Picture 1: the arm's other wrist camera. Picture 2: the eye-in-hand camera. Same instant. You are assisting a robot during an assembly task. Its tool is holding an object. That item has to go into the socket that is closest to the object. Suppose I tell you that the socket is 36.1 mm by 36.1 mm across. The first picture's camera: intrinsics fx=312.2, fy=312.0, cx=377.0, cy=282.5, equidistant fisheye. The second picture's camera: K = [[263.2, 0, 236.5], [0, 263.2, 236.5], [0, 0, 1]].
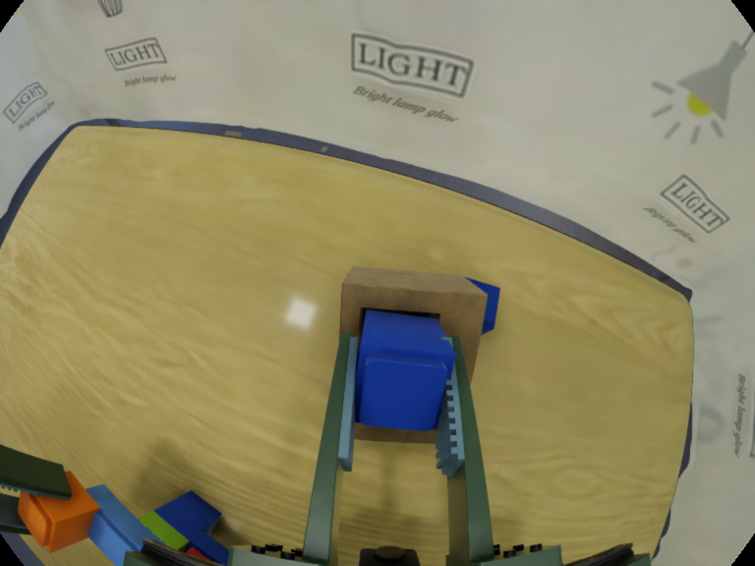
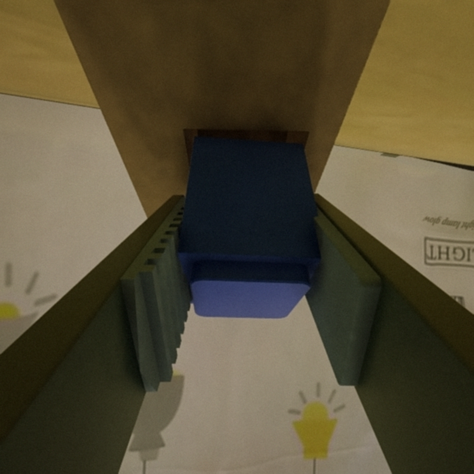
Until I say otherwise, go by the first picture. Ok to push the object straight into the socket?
Not yet. Roll the object 3 degrees counterclockwise, as seen from its back end. Then slide it straight in.

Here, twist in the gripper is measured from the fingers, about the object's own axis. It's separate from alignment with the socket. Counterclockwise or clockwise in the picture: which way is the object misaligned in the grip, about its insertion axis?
clockwise
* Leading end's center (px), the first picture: (396, 347)
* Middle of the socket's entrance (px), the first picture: (396, 347)
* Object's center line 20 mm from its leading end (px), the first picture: (398, 367)
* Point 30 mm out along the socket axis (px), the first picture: (399, 379)
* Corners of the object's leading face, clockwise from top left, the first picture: (366, 309), (437, 318), (424, 380), (357, 373)
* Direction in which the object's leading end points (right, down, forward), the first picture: [0.01, -0.20, 0.98]
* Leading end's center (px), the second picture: (244, 179)
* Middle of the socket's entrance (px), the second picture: (243, 176)
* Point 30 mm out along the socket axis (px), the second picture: (245, 253)
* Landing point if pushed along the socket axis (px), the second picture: (243, 178)
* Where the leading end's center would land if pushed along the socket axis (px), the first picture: (396, 346)
